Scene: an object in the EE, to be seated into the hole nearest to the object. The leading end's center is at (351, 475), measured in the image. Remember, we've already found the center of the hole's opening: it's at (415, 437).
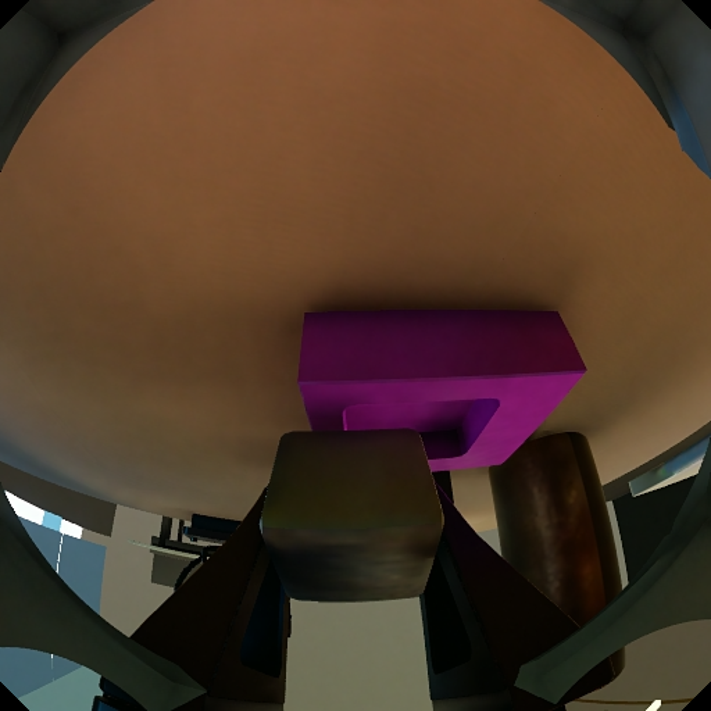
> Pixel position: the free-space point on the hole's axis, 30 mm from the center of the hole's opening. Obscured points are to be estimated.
(425, 530)
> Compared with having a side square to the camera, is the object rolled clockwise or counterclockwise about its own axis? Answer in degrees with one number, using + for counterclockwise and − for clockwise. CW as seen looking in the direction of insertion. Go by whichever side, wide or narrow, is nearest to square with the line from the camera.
1
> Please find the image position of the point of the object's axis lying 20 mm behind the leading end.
(352, 526)
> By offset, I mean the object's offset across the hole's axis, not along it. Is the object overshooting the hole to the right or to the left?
left
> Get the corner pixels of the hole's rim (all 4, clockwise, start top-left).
(341, 404), (505, 397), (463, 456), (347, 463)
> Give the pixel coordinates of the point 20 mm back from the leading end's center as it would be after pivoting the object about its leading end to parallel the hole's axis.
(352, 538)
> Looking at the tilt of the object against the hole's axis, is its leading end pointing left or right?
Left
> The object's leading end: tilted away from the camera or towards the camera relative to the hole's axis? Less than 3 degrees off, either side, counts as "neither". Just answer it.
Away
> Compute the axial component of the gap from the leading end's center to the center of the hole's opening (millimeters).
10
